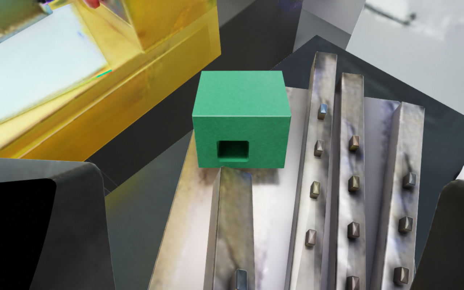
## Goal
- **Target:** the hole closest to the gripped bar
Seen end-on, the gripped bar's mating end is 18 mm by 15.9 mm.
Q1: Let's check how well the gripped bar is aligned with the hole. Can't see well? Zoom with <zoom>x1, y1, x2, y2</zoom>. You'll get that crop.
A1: <zoom>110, 60, 340, 290</zoom>
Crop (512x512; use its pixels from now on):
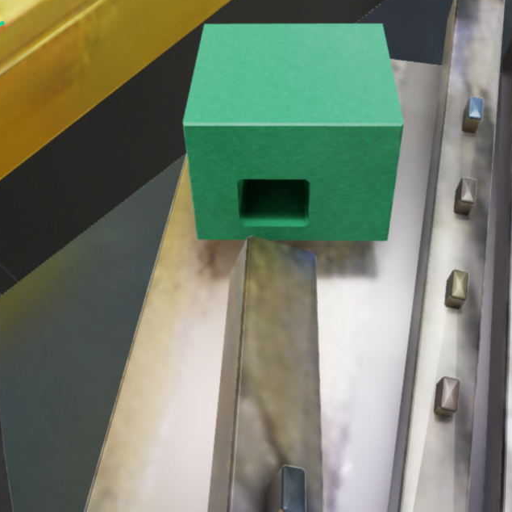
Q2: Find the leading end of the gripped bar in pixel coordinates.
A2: [272, 261]
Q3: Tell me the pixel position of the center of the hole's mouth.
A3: [273, 203]
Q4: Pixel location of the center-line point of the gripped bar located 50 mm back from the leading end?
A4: [266, 451]
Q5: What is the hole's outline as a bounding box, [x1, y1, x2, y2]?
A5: [236, 179, 310, 226]
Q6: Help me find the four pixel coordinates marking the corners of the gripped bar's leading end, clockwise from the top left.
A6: [248, 231], [317, 250], [294, 288], [229, 272]
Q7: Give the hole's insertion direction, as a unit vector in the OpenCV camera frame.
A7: [0.03, -0.65, 0.76]
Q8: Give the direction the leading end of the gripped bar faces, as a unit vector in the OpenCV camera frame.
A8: [0.03, -0.67, 0.75]
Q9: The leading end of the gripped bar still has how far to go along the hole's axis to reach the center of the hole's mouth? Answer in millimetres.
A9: 17.0 mm
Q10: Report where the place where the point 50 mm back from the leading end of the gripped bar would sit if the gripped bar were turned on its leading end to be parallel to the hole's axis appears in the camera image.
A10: [266, 449]
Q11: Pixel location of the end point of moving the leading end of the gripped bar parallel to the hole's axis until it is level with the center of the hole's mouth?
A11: [274, 215]
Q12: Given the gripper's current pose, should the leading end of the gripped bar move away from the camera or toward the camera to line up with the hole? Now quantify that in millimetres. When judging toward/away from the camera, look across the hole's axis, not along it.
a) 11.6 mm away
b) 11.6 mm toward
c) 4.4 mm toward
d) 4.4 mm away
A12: c
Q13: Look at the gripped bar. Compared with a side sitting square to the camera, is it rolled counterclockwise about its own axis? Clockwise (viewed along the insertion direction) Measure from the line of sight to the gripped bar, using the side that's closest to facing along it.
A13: no
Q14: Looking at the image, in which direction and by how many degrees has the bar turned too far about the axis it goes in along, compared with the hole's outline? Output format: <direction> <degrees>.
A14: clockwise 20
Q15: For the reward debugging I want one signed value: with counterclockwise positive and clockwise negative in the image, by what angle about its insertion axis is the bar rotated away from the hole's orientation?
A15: -20°
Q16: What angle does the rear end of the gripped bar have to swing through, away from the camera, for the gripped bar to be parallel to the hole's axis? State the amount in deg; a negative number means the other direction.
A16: -1
